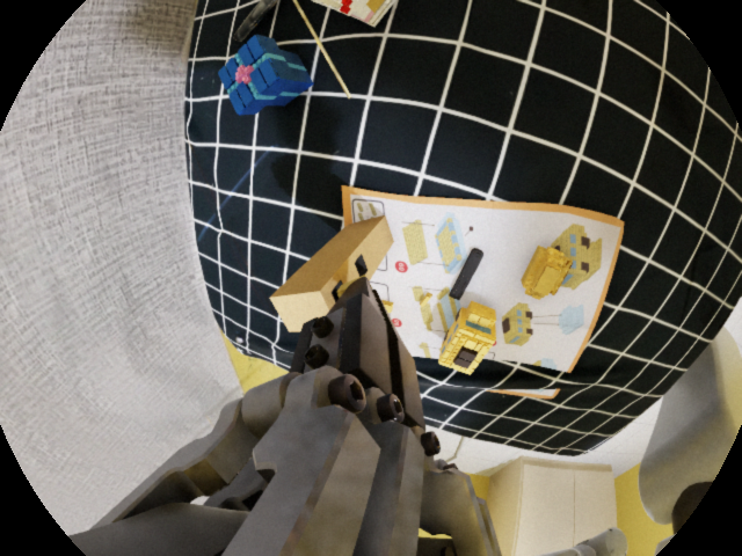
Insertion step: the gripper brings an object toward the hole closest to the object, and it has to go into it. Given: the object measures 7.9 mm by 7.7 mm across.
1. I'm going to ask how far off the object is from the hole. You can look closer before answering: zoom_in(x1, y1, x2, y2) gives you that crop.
zoom_in(290, 250, 410, 370)
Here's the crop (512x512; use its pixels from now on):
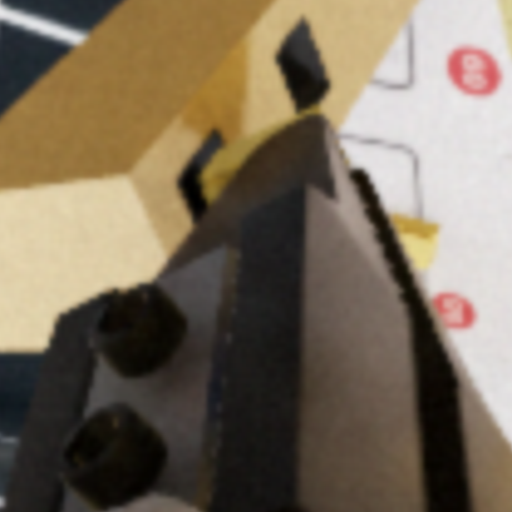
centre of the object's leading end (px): [226, 200]
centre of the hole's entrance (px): [214, 193]
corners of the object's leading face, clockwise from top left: [218, 148], [257, 213], [235, 253], [193, 186]
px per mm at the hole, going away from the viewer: 5.4
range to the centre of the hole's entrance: 11.7 cm
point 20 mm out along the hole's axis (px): [397, 171]
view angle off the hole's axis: 57°
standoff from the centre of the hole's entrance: 3.2 mm
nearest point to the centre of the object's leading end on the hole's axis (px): [242, 190]
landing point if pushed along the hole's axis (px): [198, 203]
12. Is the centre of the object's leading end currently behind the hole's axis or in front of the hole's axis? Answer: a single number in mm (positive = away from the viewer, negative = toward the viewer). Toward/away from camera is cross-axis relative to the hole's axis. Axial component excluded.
-3.1
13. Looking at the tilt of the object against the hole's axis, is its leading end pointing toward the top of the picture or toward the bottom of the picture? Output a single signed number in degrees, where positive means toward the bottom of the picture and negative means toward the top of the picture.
14
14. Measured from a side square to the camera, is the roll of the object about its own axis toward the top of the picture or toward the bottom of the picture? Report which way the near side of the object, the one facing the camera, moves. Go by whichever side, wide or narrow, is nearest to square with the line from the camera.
down
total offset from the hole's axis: 3.2 mm
